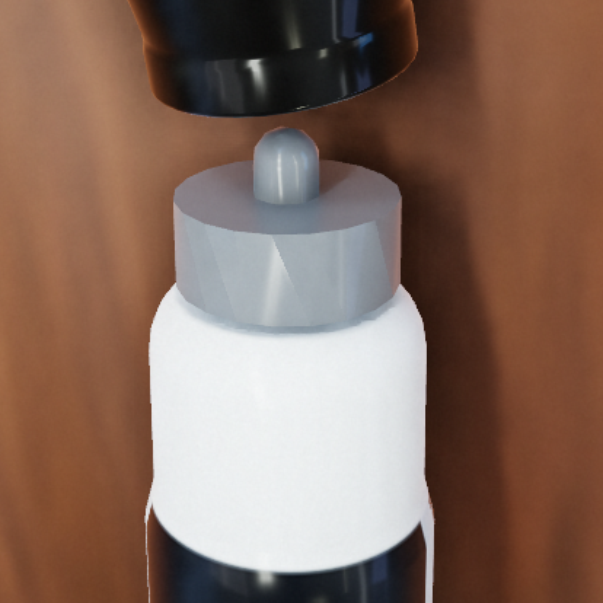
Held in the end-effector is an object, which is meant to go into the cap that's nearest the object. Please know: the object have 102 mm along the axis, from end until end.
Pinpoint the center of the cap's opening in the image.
(283, 67)
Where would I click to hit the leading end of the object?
(286, 127)
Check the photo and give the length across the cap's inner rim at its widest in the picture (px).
242
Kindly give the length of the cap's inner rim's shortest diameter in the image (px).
79
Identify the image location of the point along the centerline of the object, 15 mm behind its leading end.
(288, 369)
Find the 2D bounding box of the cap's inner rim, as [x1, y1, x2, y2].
[164, 26, 403, 114]
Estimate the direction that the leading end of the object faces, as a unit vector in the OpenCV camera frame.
[-0.02, -0.97, -0.26]
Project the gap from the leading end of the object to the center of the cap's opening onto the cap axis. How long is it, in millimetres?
3.1 mm
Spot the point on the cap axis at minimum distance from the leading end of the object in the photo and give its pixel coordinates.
(292, 117)
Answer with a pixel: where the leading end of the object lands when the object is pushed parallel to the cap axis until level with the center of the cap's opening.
(277, 77)
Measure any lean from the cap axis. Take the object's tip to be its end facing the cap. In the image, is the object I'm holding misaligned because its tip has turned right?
Yes
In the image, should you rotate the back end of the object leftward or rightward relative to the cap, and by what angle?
Rightward, 8.4°
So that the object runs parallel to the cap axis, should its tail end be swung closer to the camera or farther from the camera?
Farther
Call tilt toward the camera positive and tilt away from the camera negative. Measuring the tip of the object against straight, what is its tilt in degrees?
-4.6°
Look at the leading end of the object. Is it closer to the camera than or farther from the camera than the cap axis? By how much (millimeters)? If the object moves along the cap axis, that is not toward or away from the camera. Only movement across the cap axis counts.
1.5 mm closer
